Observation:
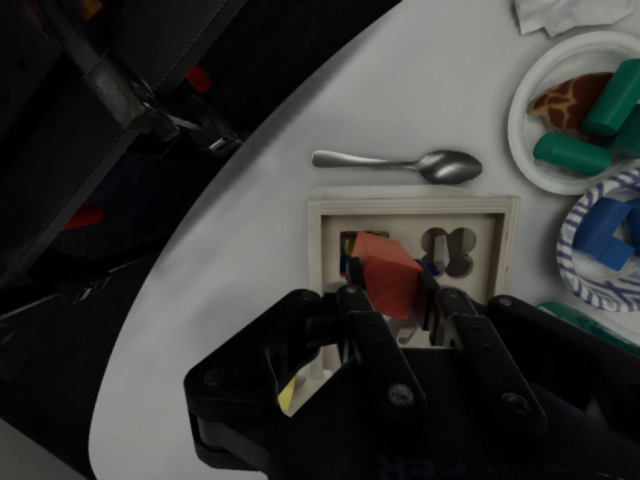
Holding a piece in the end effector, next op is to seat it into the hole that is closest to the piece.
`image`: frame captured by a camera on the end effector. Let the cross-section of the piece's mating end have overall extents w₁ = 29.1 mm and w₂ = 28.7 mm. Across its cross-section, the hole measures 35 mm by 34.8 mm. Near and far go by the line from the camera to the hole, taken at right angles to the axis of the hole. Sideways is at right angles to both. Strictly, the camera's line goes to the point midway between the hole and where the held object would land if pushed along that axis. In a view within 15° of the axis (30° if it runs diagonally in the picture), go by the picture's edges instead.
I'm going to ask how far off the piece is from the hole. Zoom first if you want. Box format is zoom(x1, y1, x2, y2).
zoom(320, 210, 440, 330)
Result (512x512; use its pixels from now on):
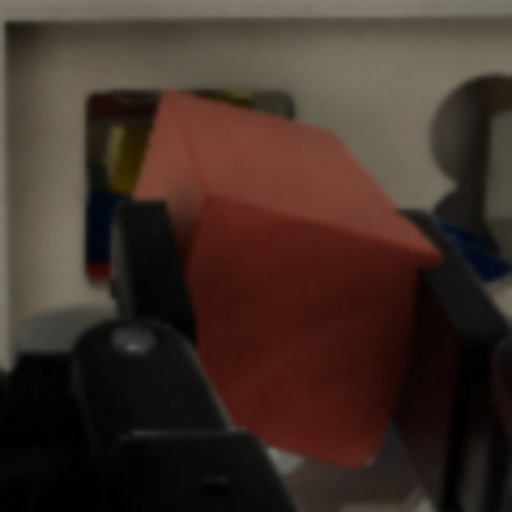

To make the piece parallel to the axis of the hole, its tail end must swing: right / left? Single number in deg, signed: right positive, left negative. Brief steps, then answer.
Leading end at (224, 192)
50 mm back along its center line: (275, 305)
If it were straight, that would be at (282, 304)
The difference has a component of 6.2 px left
At about 8.08 px/mm, that's 6.2 / 8.08 = 0.8 mm
Its tail end leans asin(0.8 / 50) = 1° that way, so its leading end points right
So: +1

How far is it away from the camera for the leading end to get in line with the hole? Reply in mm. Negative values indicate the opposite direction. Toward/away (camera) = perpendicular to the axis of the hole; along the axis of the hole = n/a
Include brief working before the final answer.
Leading end at (224, 192), hole at (186, 191)
Gap along the axis ≈ 8.7 mm
Pushed straight in, it lands at (217, 177)
Its miss has a component of 0.7 px toward the camera
Scale that way ≈ 5.63 px/mm
Offset = 0.7 / 5.63 = 0.1 mm
So: +0.1

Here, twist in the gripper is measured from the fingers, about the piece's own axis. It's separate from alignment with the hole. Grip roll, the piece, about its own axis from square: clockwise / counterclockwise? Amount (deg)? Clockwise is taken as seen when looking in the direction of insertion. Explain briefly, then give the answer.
Across its leading end, its midline runs from (139, 170) to (309, 213)
Square in the fingers, that would run from (136, 189) to (313, 194)
So it's rolled about 13° clockwise
So: clockwise, 13 degrees

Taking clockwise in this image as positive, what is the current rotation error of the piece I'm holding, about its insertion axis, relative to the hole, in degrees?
+14°

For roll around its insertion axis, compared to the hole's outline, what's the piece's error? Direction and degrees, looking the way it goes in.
Clockwise 14°

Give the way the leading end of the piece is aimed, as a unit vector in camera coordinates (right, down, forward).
[0.04, -0.24, 0.97]

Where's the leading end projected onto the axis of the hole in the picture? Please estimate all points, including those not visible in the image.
(192, 206)
